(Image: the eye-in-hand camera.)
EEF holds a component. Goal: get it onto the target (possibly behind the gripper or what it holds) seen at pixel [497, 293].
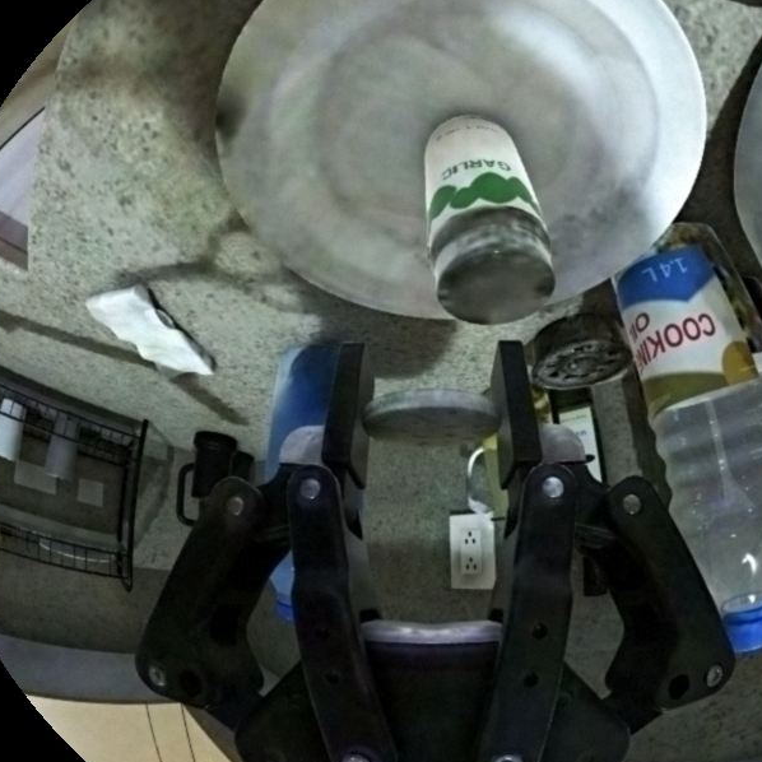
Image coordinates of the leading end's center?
(431, 414)

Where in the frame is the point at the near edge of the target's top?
(498, 250)

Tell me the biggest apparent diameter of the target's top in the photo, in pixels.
120

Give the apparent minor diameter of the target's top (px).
74

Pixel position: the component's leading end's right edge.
(501, 409)

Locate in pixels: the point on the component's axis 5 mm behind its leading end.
(431, 431)

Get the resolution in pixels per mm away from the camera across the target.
1.8

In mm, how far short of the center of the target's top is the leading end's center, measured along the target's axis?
41.6 mm

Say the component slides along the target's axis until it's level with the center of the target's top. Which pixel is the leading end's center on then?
(428, 295)

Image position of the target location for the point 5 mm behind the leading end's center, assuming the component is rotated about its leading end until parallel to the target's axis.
(432, 431)

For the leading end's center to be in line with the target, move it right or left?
right

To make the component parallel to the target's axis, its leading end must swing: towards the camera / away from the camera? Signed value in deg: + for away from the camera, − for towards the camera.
0
